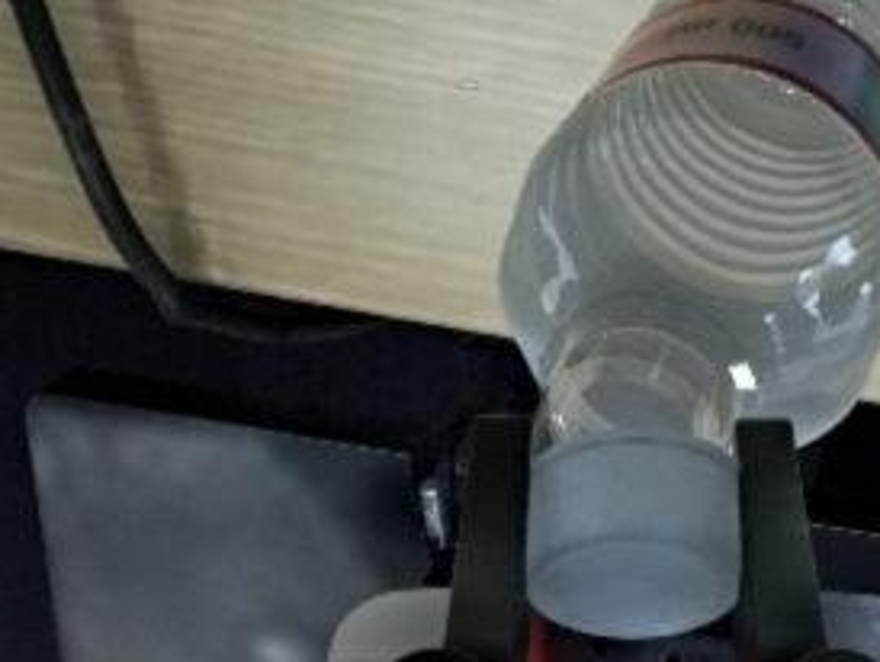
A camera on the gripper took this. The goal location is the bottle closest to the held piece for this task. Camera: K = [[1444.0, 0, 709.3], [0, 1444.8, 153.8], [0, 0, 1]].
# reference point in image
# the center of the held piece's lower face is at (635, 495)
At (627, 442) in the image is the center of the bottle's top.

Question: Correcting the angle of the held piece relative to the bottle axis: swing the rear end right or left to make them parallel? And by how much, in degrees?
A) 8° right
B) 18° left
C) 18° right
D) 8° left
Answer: B
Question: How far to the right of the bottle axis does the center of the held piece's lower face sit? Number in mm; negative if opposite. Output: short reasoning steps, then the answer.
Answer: Leading end at (635, 495), bottle at (627, 442)
Gap along the axis ≈ 10.3 mm
Pushed straight on, it lands at (654, 447)
Its miss has a component of 27.5 px right
Scale that way ≈ 7.82 px/mm
Offset = 27.5 / 7.82 = 3.5 mm
Answer: 3.5
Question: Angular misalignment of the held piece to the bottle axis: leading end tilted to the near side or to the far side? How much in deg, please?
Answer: near side, 17°
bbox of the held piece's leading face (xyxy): [515, 426, 753, 557]
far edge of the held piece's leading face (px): (599, 555)
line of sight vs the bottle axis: 37°
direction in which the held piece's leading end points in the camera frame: [-0.03, -0.70, 0.72]
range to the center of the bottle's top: 18.9 cm
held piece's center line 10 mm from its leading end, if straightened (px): (615, 547)
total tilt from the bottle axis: 25°
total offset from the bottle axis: 3.6 mm
